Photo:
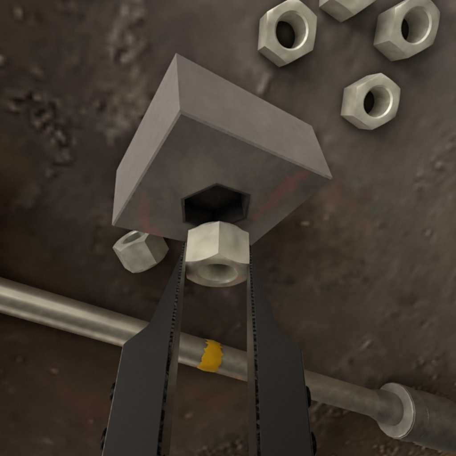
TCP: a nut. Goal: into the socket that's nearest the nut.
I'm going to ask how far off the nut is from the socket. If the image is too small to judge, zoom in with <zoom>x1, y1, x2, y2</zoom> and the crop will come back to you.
<zoom>150, 170, 280, 300</zoom>
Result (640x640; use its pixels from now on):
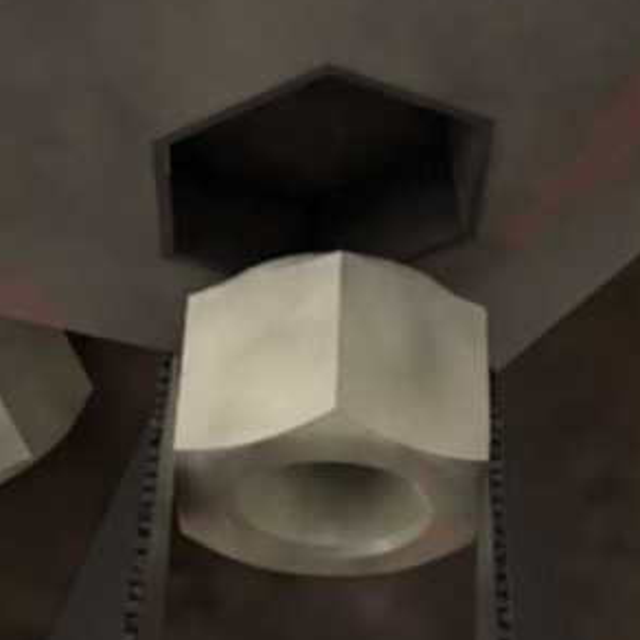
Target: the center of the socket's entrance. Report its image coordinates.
x=322, y=192
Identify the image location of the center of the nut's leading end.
x=335, y=330
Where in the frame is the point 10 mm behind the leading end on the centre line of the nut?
x=331, y=457
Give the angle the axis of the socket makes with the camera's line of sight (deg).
53
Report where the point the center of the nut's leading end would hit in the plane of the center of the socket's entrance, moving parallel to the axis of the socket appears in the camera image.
x=327, y=265
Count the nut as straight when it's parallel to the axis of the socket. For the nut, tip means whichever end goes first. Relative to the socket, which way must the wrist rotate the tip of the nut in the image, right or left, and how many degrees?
Left, 8 degrees
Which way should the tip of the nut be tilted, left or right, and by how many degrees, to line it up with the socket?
Left, 8 degrees
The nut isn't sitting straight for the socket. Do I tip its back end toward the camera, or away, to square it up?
Away
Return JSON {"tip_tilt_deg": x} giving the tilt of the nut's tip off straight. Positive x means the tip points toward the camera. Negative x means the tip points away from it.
{"tip_tilt_deg": -2}
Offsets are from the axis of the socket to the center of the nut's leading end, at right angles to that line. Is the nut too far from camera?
Yes
